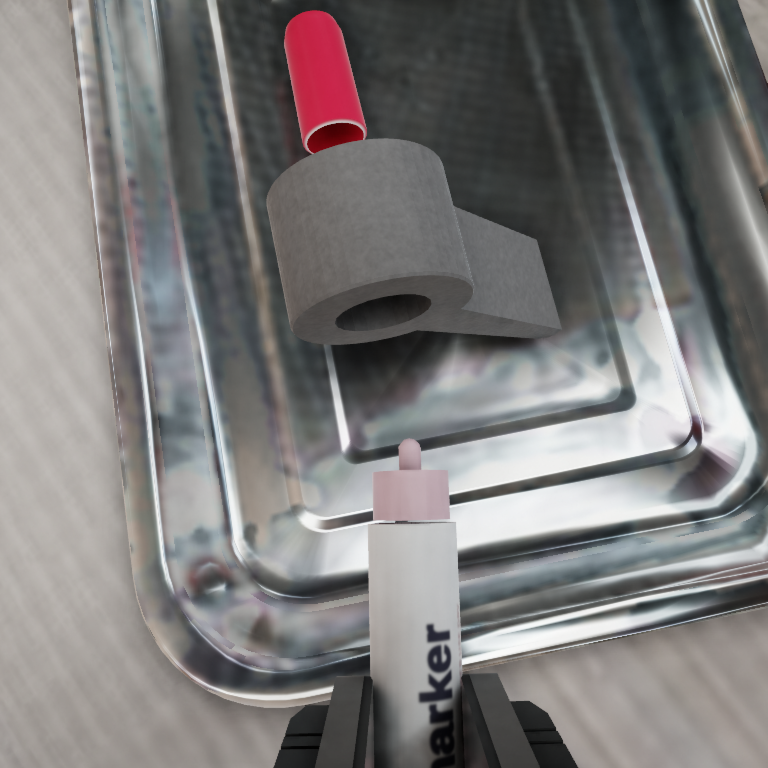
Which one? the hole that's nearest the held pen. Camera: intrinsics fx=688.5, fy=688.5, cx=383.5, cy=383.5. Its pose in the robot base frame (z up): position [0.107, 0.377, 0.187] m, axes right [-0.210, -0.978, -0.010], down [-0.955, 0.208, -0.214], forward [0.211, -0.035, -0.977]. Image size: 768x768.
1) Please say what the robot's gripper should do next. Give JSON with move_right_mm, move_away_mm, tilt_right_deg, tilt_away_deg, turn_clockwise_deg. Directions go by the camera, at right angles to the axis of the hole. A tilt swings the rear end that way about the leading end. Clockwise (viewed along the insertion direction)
{"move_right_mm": 0.5, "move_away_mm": 3.4, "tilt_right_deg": 11, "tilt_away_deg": -2, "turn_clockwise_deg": 0}

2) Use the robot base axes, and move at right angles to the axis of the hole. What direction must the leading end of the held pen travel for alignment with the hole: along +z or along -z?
-z

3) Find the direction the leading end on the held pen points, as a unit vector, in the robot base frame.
[0.98, -0.19, 0.04]

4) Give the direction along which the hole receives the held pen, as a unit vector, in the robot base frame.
[1.00, 0.00, 0.00]

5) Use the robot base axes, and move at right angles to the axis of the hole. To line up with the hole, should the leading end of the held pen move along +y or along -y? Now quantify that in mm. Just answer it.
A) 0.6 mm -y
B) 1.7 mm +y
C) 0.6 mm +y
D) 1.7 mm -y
A

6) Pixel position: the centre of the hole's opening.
(383, 313)

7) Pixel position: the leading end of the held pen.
(409, 438)

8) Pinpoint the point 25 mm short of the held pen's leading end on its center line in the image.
(413, 575)

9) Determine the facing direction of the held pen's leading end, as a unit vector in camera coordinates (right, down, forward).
[-0.02, -0.98, 0.18]

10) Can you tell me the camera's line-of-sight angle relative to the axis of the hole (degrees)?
72

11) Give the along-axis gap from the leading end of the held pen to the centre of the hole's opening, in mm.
26.3

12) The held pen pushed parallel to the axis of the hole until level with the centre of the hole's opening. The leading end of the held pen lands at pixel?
(380, 309)

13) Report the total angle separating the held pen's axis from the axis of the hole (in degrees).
11
